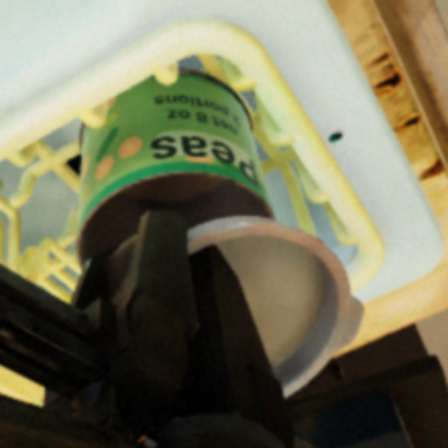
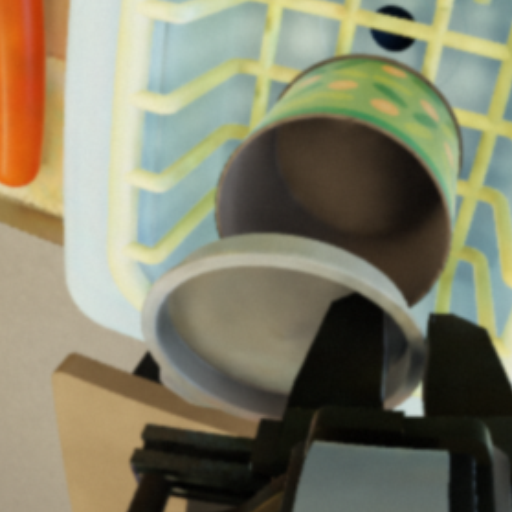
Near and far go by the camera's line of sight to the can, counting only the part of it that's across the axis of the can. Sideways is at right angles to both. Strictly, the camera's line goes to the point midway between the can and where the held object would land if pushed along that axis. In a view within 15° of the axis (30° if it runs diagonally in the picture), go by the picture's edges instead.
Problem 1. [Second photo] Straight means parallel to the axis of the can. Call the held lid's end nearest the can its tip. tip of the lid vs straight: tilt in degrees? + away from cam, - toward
-11°

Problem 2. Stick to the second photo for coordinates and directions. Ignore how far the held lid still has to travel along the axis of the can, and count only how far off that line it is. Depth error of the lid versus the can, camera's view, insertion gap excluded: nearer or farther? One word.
farther

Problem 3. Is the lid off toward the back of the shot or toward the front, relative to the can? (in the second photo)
Toward the back

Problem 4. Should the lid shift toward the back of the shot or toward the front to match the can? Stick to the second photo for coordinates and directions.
Toward the front

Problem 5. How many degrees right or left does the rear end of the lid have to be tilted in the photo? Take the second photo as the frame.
10° left.

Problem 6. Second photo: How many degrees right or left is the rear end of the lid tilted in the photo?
10° right.
